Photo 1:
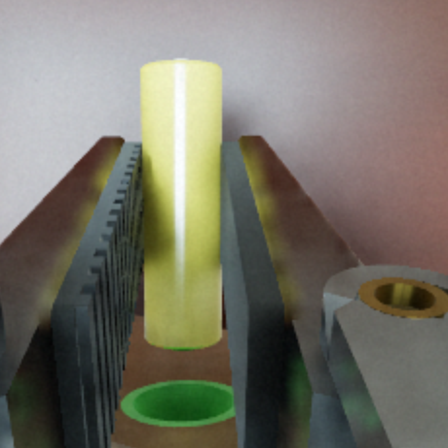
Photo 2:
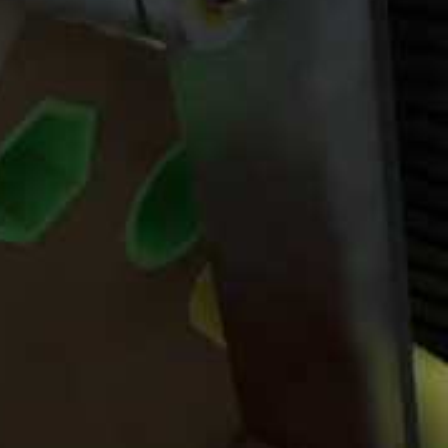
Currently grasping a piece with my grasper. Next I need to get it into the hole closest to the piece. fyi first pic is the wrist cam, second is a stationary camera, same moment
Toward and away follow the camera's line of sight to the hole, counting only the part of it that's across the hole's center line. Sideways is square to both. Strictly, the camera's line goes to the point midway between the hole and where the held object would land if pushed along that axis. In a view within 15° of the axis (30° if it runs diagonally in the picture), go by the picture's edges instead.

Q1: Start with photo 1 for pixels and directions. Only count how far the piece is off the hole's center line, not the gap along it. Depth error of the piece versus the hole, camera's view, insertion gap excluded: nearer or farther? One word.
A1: farther

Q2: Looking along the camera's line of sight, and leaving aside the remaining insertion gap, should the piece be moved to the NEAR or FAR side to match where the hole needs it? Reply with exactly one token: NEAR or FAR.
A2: NEAR
